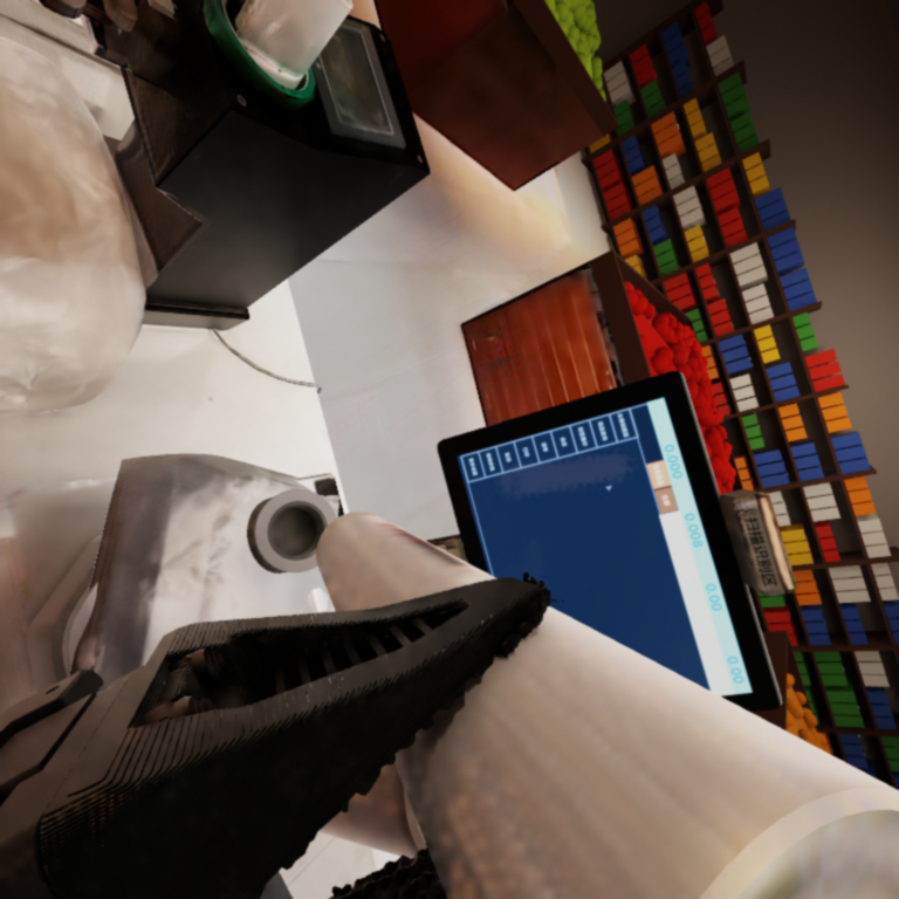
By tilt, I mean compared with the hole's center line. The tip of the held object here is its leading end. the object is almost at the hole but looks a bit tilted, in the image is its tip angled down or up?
its tip is angled up.
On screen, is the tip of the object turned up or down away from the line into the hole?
up
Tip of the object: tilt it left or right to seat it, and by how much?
Left by 10°
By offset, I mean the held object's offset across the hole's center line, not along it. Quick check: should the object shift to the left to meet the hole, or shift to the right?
It should shift to the right.
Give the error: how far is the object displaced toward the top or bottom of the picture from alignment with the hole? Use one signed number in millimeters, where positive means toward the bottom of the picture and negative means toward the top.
+24 mm
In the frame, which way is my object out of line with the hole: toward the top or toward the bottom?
bottom
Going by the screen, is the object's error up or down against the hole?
The error is down on the screen.
